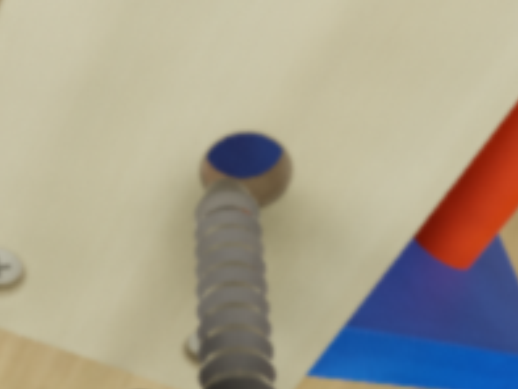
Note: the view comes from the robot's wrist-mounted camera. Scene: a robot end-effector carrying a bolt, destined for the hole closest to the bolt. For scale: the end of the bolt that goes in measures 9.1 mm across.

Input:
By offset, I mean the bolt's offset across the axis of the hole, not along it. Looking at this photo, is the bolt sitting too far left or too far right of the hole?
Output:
It's sitting too far left.
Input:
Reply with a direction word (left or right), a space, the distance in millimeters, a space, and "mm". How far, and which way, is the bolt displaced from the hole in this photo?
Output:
left 3.1 mm
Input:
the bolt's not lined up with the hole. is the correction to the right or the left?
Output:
to the right
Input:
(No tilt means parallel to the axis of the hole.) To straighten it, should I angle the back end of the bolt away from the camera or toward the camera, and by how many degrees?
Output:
Toward the camera, 10 degrees
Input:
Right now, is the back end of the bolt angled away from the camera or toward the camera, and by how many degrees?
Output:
Away from the camera, 10 degrees
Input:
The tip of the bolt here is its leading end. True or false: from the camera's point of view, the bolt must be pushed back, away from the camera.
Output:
False
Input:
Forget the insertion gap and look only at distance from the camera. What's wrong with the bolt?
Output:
Too far from the camera.
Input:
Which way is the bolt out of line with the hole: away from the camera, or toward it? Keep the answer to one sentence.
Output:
It is out of line away from the camera.
